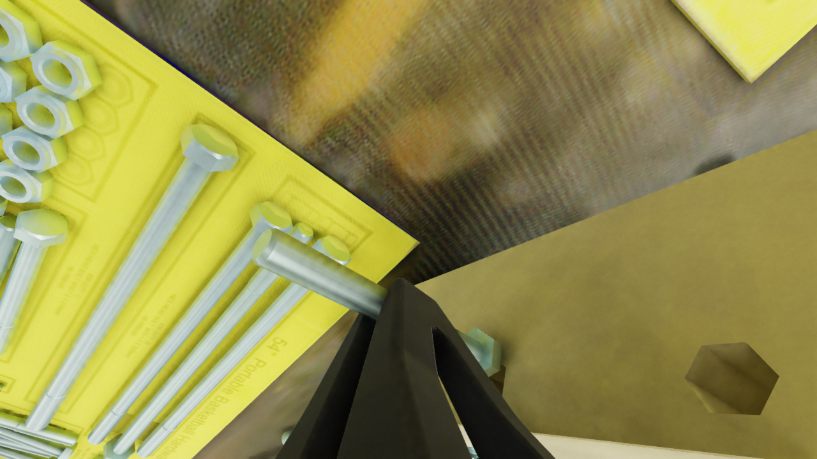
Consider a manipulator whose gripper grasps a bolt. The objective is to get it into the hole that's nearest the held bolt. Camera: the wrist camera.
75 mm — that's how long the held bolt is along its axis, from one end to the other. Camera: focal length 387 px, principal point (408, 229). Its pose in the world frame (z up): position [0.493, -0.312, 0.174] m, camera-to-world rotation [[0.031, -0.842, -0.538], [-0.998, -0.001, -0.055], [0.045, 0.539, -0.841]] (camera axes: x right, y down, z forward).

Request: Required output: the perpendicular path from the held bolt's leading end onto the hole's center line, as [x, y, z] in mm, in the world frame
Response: [-2.4, 1.6, 5.7]
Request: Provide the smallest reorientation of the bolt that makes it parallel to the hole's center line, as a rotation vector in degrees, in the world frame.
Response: [-10, 7, 11]
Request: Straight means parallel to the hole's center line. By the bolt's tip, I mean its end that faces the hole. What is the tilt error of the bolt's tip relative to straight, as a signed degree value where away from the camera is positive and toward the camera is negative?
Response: +17°
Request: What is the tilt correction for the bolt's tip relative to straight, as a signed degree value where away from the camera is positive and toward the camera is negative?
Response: -17°
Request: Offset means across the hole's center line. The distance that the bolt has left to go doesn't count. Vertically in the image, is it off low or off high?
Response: High
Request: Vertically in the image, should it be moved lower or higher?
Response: Lower
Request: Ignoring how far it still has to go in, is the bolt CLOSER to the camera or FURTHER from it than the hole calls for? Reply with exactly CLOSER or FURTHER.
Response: FURTHER
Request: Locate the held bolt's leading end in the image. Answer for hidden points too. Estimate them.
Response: (482, 357)
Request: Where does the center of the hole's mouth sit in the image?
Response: (487, 382)
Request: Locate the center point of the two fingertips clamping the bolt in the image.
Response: (400, 301)
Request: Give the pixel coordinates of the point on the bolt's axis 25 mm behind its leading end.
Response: (431, 330)
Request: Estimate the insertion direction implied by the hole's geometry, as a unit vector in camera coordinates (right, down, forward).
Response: [0.81, 0.48, 0.35]
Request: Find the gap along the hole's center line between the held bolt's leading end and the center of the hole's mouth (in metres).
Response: 0.003 m
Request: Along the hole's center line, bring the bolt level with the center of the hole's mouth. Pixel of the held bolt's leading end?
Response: (489, 360)
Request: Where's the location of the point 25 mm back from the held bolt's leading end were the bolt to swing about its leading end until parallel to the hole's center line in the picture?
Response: (415, 324)
